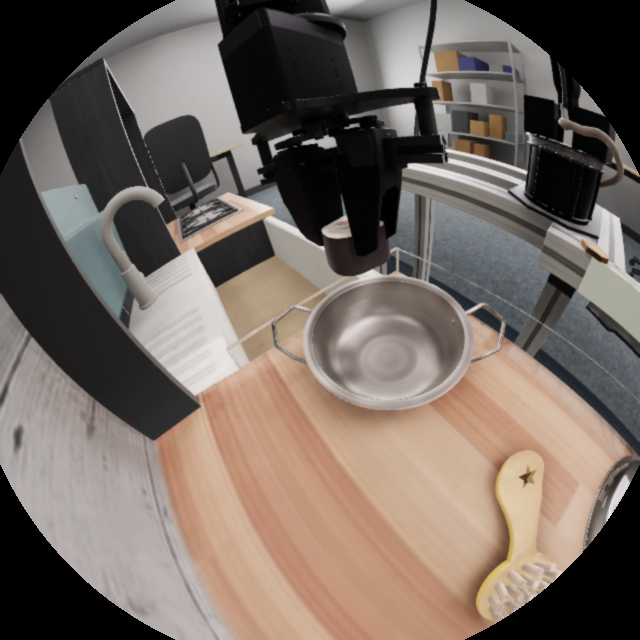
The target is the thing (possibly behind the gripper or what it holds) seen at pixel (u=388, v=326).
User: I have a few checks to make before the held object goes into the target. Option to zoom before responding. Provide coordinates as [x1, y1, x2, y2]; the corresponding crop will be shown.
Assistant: [240, 200, 520, 480]
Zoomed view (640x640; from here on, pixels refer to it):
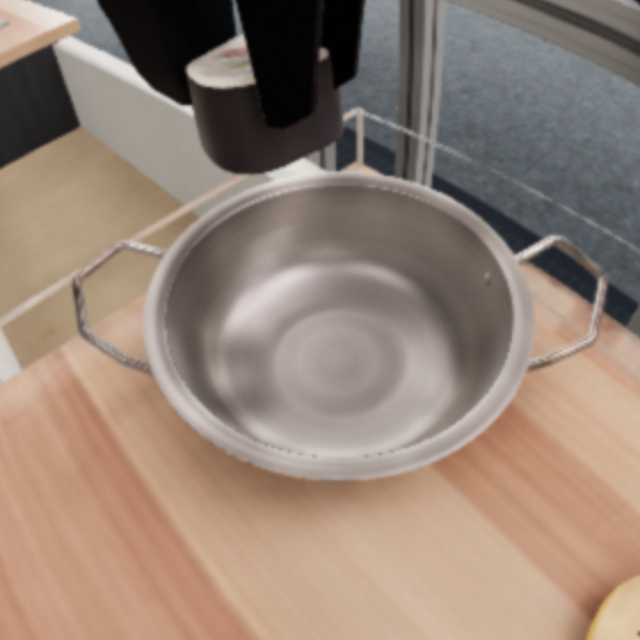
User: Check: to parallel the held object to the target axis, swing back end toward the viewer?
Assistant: yes
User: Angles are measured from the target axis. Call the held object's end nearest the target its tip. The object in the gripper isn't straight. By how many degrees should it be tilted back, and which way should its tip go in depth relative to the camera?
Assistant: 6.8°, tip away from the camera
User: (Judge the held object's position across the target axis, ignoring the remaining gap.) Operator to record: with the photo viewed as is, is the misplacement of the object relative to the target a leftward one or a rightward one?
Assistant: Leftward
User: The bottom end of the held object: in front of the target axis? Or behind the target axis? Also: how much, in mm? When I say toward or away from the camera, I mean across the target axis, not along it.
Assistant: behind, 21.2 mm
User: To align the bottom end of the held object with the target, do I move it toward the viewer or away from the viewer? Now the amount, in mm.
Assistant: toward, 21.2 mm
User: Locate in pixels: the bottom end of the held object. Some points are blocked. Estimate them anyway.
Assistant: [273, 139]
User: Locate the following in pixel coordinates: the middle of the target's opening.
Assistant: [339, 290]
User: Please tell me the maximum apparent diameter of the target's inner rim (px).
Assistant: 350 px
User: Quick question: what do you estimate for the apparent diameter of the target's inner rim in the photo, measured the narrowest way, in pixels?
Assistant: 273 px
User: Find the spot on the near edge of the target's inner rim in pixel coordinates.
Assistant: [349, 456]
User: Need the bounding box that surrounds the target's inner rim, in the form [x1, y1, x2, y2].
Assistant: [164, 180, 513, 454]
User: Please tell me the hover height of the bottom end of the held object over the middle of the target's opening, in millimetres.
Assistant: 29.5 mm
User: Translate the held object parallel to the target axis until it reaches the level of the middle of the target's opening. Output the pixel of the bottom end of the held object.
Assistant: [284, 233]
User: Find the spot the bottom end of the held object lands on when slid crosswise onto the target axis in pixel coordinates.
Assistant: [339, 191]
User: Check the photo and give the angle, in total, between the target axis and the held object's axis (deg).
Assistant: 7.2 degrees
